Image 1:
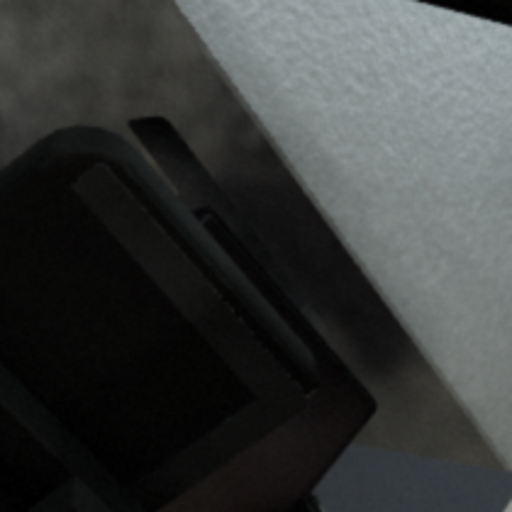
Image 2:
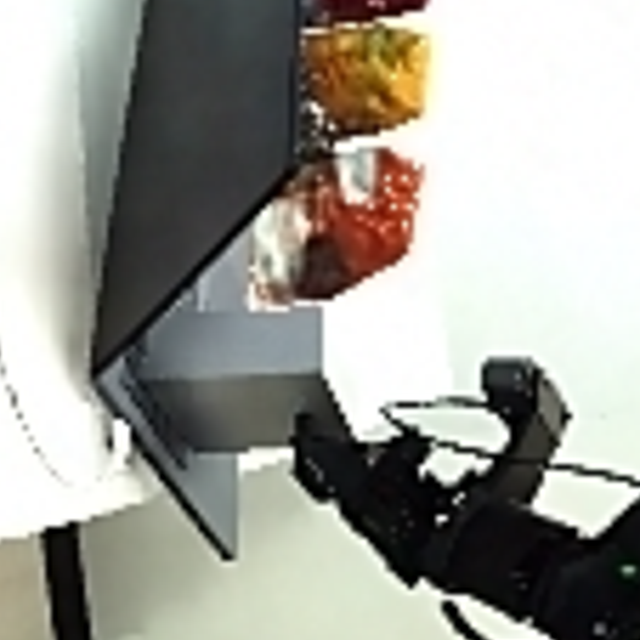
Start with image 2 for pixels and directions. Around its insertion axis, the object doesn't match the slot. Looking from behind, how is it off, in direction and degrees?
Counter-clockwise by 6°
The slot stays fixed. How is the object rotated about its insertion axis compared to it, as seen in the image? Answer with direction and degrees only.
counterclockwise 6 degrees
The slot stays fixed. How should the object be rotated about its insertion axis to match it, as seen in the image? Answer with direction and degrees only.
clockwise 6 degrees
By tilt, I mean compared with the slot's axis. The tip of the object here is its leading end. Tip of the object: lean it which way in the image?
Left
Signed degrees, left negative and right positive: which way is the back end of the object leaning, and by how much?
-4°
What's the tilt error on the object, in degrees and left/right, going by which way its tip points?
4° right
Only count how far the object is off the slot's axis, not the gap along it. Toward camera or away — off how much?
10 mm away from the camera.
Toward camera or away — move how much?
10 mm toward the camera.
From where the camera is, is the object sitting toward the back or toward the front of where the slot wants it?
back
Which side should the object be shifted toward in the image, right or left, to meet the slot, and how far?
Left, 7 mm
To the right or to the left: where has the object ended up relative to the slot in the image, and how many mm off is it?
To the right, 7 mm
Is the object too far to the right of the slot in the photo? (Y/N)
Y
